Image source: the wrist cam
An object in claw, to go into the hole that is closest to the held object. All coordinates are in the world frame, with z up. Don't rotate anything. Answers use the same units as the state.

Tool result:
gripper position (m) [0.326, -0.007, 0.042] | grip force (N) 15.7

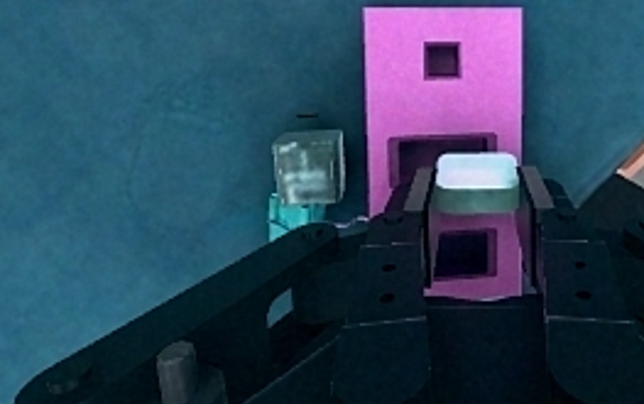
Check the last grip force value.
15.7 N
